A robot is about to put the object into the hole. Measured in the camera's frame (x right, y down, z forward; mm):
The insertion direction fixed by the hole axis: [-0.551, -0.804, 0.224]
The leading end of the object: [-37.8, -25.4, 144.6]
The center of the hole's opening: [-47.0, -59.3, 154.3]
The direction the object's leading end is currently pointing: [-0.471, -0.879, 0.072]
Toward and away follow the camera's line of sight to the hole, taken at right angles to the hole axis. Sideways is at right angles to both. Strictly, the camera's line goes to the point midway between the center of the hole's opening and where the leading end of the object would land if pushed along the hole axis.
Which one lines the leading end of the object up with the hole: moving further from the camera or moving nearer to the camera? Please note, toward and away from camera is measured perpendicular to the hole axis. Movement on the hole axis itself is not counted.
further

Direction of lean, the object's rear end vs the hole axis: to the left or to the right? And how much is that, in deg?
5° left

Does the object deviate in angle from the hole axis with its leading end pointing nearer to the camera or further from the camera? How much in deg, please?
9° nearer

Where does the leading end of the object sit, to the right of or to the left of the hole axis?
left
